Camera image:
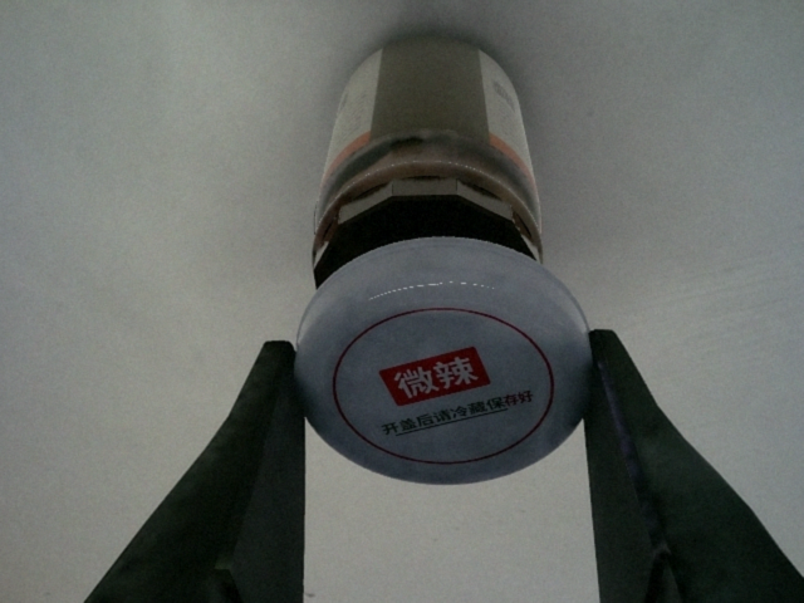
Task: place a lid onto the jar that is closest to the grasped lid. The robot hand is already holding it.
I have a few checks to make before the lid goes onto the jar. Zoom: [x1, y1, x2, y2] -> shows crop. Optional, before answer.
[270, 0, 750, 480]
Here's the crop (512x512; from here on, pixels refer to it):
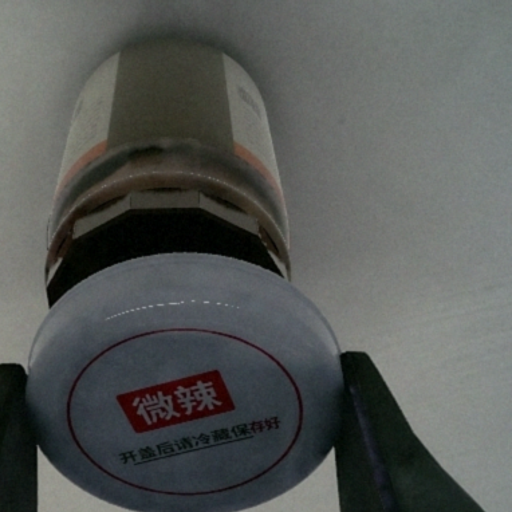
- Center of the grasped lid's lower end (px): (183, 380)
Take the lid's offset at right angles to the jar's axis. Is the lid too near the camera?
Yes
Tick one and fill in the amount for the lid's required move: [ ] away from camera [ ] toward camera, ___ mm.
Away from camera, 3 mm
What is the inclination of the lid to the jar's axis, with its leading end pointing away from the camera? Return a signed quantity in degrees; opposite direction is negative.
-1
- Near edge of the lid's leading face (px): (184, 251)
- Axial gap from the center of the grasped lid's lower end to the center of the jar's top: 26 mm
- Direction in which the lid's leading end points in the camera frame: [0.04, -0.63, 0.78]
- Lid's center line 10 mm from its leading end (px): (184, 415)
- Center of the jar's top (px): (167, 312)
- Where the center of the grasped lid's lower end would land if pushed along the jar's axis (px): (182, 303)
